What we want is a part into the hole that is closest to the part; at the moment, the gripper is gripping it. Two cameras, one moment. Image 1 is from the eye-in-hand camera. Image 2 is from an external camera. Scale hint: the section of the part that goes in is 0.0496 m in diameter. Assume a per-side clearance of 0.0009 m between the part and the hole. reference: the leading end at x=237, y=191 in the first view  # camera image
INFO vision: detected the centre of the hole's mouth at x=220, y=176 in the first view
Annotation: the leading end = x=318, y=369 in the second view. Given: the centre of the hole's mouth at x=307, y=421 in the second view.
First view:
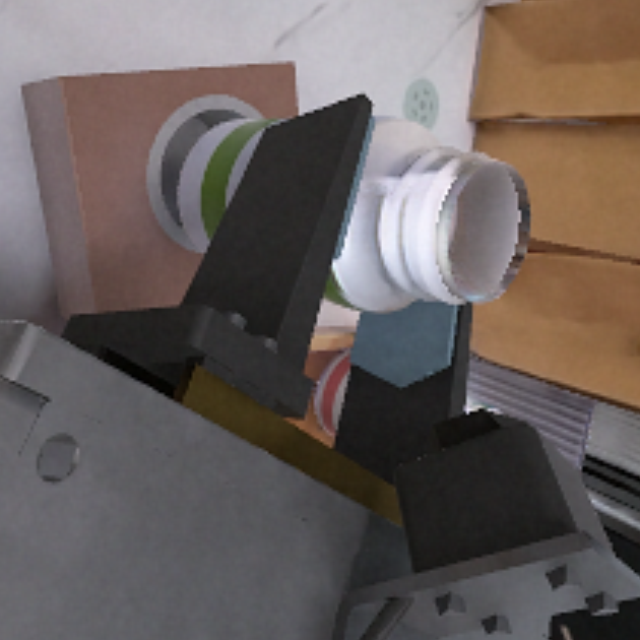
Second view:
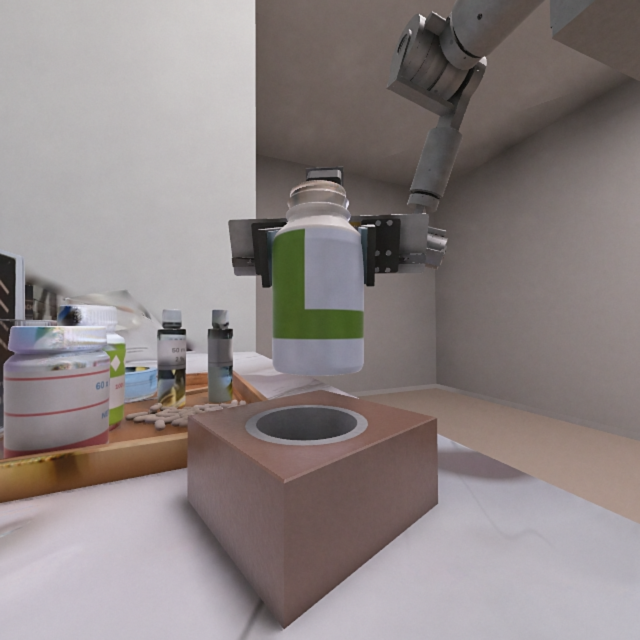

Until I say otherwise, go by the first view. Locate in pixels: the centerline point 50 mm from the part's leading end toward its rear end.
x=338, y=208

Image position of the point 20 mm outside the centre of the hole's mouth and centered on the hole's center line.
x=250, y=179

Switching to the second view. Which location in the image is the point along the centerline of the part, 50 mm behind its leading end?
x=318, y=277

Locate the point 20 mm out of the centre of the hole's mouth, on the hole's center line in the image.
x=306, y=382

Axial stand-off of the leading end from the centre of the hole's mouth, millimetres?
25.5 mm

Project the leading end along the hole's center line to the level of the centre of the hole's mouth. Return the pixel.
x=318, y=416

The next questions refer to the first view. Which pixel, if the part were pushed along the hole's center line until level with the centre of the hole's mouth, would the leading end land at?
x=199, y=185

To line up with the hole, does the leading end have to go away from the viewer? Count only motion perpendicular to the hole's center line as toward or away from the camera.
Yes

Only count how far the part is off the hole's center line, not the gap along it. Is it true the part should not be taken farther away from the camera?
No
